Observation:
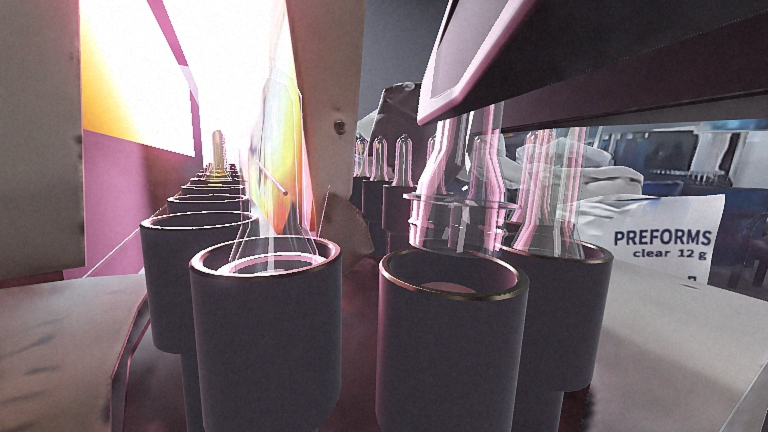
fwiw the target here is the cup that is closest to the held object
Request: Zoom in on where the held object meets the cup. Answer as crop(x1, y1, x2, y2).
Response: crop(310, 90, 580, 360)
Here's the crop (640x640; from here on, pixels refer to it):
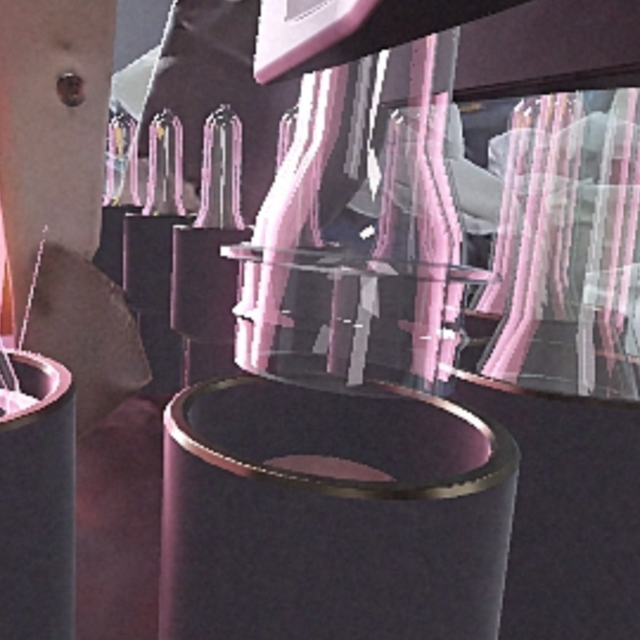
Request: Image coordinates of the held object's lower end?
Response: [340, 372]
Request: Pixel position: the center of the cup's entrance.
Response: [332, 415]
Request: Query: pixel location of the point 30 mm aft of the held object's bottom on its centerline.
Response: [370, 116]
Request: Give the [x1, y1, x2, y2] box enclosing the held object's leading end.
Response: [235, 351, 453, 400]
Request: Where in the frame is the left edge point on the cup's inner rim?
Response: [190, 398]
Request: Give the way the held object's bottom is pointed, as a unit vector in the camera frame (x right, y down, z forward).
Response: [-0.09, 0.99, 0.09]
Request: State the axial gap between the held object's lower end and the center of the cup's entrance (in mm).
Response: 4.4 mm
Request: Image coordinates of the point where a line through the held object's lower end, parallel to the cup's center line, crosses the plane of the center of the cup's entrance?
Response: [337, 407]
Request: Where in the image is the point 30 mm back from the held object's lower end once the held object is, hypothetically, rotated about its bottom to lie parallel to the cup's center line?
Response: [360, 112]
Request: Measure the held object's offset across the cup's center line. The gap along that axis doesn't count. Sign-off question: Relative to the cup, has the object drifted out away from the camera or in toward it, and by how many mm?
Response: Out away from the camera, 3.0 mm
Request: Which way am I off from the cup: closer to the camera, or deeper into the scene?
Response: Deeper into the scene.
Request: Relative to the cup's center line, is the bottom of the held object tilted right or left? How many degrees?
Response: Left, 2°
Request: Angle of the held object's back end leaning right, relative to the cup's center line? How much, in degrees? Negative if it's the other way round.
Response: 2
